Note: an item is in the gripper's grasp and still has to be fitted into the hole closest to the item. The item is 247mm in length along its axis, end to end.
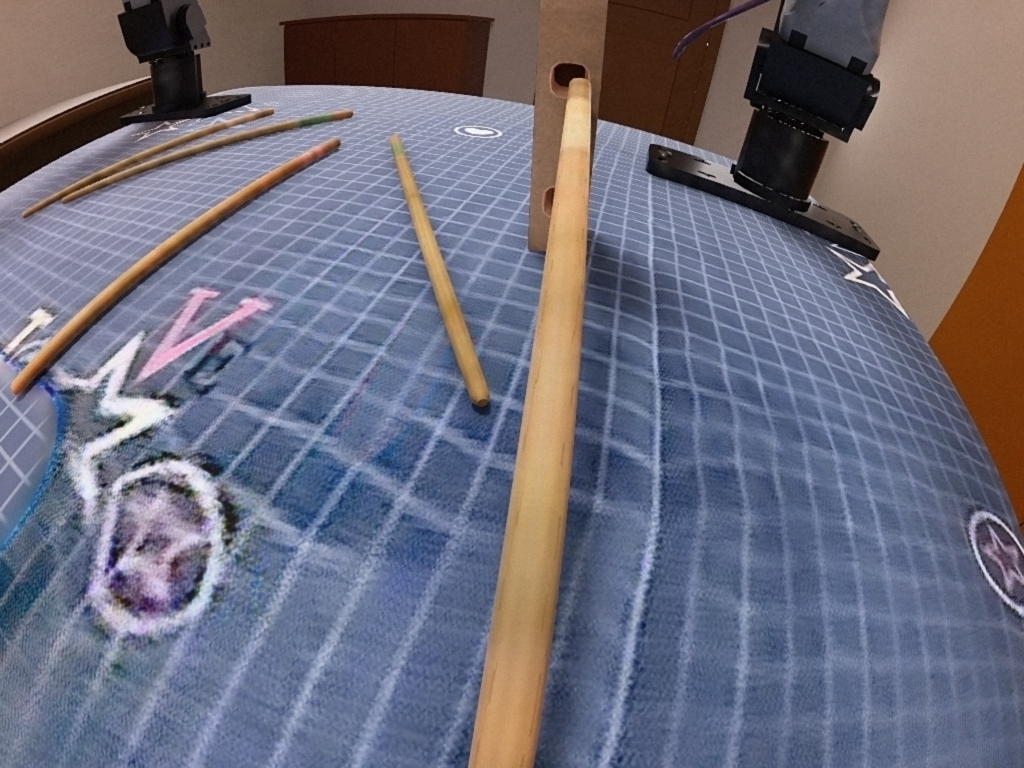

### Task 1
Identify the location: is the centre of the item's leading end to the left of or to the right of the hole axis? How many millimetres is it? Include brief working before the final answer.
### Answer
Leading end at (580, 85), hole at (569, 80)
Gap along the axis ≈ 16.2 mm
Pushed straight in, it lands at (579, 80)
Its miss has a component of 9.5 px to the right
Scale that way ≈ 2.89 px/mm
Offset = 9.5 / 2.89 = 3.3 mm
Answer: 3.3 mm right

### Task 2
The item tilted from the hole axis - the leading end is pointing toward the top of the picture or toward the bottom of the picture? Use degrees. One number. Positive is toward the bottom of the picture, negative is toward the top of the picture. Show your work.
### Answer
Leading end at (580, 85)
50 mm back along its center line: (574, 154)
If it were straight, that would be at (584, 109)
The difference has a component of 46.1 px toward the bottom of the picture
At about 4.17 px/mm, that's 46.1 / 4.17 = 11.1 mm
Its tail end leans asin(11.1 / 50) = 13° that way, so its leading end points toward the top of the picture
Answer: -13

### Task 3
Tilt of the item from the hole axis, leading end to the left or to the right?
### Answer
Right

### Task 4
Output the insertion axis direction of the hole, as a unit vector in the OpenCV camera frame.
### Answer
[0.11, -0.68, 0.72]
